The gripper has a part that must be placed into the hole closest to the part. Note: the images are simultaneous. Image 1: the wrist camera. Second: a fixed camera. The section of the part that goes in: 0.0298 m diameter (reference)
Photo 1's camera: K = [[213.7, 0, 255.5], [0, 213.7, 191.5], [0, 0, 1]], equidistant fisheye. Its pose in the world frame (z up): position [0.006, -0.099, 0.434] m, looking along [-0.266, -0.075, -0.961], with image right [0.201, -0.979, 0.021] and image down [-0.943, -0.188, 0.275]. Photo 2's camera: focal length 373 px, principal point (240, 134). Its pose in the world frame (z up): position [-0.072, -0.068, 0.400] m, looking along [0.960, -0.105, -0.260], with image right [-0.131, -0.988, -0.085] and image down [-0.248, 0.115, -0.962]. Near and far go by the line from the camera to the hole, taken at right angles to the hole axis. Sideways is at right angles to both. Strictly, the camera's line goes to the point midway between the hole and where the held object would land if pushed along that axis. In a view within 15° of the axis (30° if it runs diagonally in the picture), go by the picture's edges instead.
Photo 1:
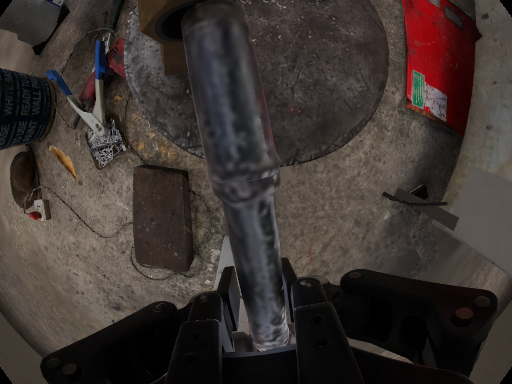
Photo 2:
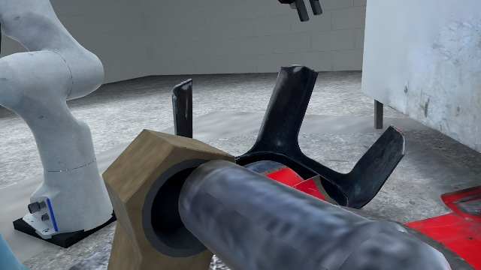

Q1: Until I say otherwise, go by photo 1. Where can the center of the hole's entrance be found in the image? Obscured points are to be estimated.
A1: (193, 23)
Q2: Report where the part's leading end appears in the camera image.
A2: (213, 18)
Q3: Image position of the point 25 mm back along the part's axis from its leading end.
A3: (222, 63)
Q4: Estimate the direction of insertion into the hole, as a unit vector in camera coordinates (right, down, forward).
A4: [-0.22, -0.94, -0.27]
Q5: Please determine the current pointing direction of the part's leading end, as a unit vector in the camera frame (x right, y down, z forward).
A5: [-0.20, -0.95, -0.23]
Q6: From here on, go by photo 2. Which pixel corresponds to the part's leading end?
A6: (215, 198)
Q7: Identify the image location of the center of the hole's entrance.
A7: (192, 208)
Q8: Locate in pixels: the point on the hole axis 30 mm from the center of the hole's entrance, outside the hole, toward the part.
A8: (233, 243)
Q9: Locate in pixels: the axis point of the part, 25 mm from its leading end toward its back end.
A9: (251, 221)
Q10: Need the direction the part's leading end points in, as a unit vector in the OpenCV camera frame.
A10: [-0.51, -0.14, 0.85]
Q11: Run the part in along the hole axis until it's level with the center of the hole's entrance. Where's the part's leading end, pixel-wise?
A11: (214, 197)
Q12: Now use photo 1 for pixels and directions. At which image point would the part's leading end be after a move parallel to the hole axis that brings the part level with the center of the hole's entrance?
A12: (212, 16)
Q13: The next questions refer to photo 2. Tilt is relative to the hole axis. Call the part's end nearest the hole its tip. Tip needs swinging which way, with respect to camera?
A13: Toward the camera.
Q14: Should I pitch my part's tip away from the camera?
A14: No.
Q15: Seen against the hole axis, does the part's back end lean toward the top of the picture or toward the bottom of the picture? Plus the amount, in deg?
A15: 1° up
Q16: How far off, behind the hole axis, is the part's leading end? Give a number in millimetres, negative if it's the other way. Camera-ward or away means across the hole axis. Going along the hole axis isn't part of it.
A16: 4.9
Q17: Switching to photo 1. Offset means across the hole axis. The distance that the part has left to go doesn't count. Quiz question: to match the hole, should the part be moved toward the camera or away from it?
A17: Away from it
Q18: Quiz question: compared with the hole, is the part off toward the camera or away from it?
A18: Toward it
